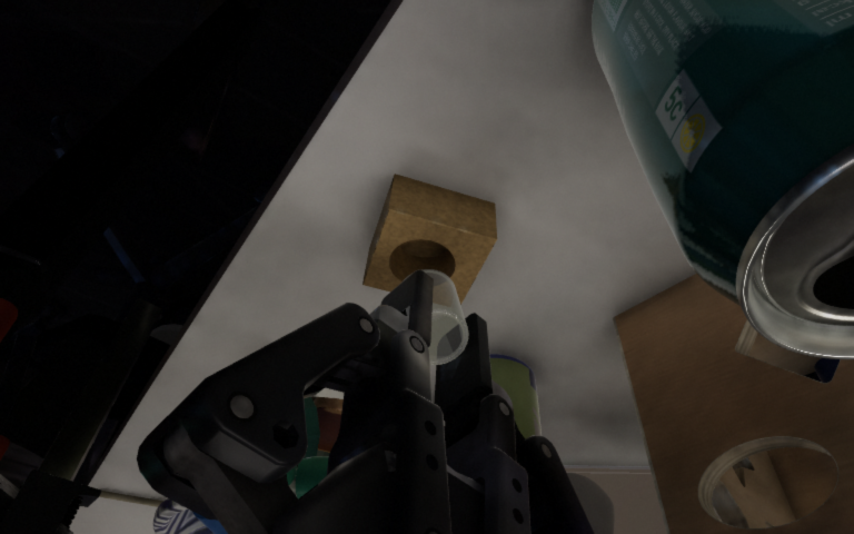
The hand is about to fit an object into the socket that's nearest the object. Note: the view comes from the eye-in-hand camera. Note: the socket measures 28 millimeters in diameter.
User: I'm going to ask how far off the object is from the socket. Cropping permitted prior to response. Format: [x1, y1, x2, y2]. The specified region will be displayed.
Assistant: [340, 220, 530, 410]
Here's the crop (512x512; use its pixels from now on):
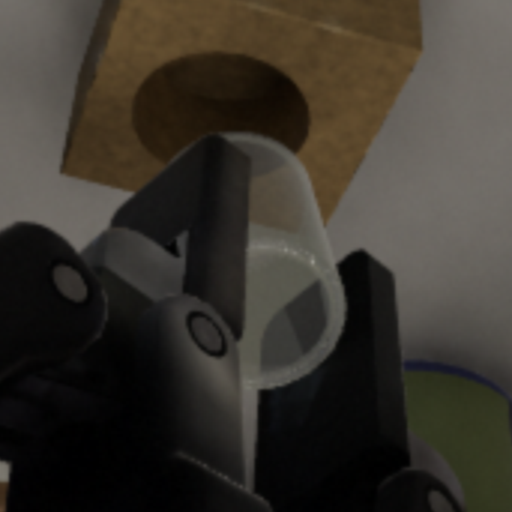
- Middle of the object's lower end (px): [232, 205]
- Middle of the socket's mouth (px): [220, 119]
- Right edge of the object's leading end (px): [312, 206]
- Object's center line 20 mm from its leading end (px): [248, 272]
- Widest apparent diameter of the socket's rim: 179 px
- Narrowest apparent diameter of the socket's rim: 128 px
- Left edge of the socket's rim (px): [131, 112]
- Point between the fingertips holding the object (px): [252, 243]
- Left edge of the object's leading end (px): [152, 204]
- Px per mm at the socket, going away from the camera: 4.6
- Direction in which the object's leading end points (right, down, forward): [-0.11, -0.41, 0.91]
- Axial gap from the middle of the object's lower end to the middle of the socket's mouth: 17.0 mm
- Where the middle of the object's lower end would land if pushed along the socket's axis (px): [238, 125]
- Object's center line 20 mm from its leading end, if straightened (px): [225, 311]

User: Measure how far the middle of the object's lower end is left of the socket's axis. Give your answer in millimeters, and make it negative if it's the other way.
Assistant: -2.9

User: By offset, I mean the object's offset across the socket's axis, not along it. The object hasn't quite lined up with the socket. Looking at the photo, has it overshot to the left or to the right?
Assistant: It has overshot to the right.

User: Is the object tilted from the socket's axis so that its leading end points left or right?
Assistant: Left

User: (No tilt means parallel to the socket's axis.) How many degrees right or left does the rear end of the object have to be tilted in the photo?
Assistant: 8° left.

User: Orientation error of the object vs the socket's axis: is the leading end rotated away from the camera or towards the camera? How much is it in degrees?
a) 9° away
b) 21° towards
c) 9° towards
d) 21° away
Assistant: d

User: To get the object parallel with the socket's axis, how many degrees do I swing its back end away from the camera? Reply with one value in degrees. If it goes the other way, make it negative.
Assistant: 21

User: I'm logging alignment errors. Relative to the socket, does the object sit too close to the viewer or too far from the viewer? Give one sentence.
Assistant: It sits too far from the viewer.
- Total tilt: 22°
